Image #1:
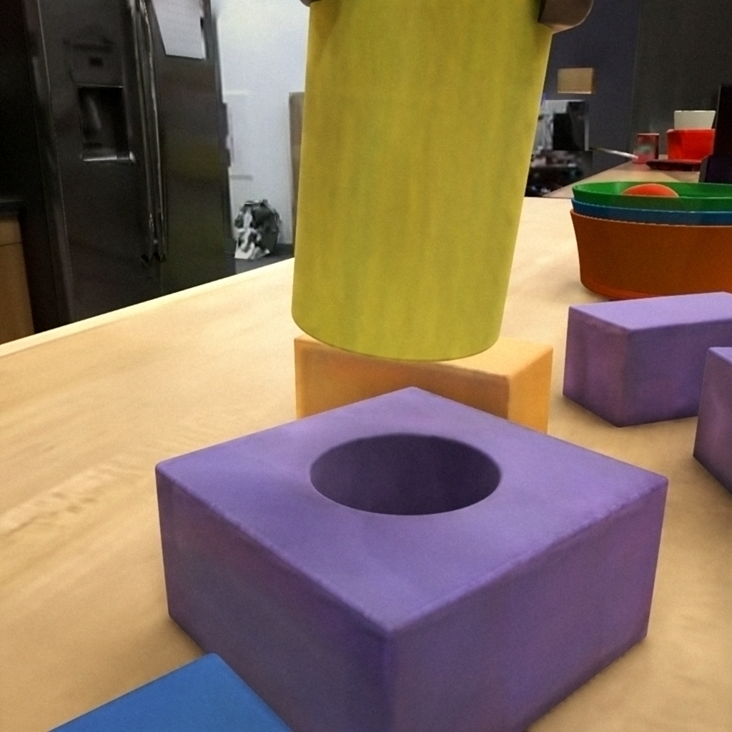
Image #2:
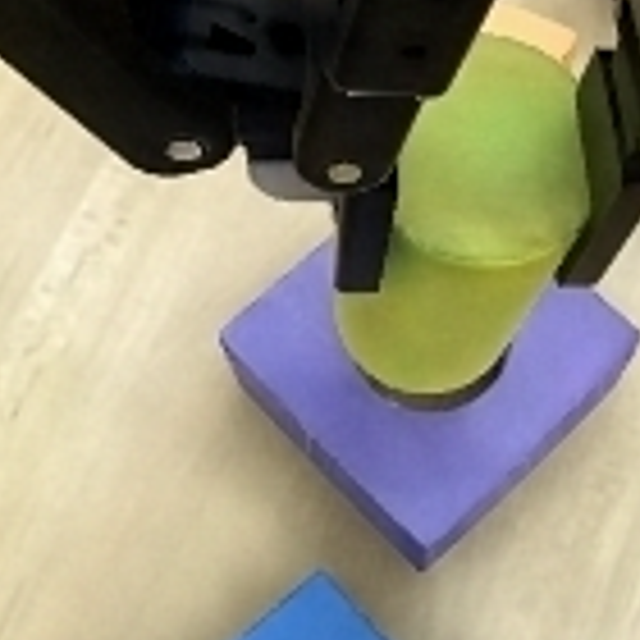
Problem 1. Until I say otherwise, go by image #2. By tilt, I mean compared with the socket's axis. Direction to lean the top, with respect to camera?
Away from the camera.
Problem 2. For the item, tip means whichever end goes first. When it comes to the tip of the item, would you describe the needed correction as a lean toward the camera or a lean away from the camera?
Toward
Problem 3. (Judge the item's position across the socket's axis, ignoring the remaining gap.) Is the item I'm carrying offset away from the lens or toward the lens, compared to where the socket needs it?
It's offset toward the lens.
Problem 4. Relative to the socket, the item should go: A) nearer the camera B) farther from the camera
B
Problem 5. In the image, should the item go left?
No
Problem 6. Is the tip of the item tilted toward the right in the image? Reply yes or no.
no
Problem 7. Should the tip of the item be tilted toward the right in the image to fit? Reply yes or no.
yes
